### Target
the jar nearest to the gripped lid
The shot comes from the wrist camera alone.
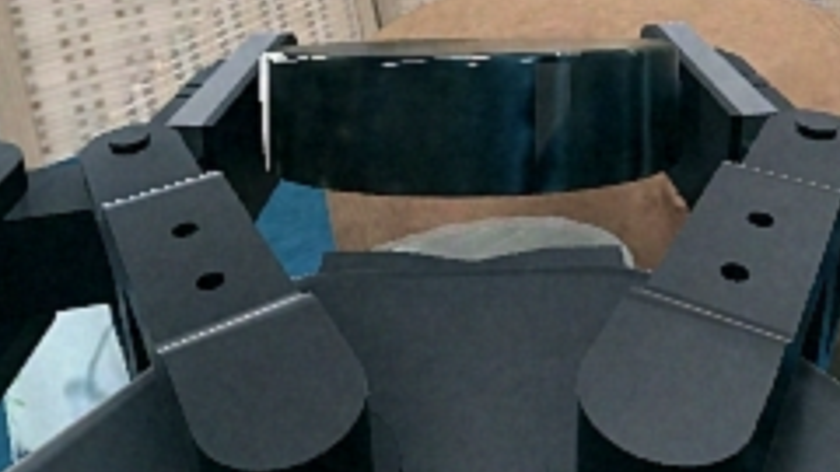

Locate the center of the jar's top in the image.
(447, 288)
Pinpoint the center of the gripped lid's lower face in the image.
(471, 153)
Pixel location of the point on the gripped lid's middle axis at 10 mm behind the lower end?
(469, 90)
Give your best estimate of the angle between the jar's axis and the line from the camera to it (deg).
67
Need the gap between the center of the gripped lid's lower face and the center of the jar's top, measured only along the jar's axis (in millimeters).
18.5
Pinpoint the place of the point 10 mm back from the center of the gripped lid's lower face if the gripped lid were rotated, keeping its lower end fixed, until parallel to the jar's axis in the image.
(458, 92)
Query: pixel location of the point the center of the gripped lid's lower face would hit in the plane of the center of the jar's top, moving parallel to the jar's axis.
(495, 264)
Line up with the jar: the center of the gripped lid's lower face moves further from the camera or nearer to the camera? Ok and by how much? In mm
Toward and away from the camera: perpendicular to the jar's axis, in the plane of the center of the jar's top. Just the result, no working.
5.0 mm nearer
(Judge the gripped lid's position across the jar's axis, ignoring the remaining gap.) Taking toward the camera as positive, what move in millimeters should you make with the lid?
5.0 mm
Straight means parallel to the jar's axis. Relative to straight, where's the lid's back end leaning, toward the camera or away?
It's leaning away from the camera.
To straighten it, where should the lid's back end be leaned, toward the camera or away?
It should be leaned toward the camera.
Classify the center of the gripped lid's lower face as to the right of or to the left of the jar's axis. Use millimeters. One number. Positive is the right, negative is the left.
8.1
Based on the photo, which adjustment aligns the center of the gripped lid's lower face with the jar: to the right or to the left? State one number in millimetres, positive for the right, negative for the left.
-8.1
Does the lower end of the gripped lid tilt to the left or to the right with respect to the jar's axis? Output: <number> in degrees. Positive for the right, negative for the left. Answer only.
-11
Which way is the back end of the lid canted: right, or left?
It's canted right.
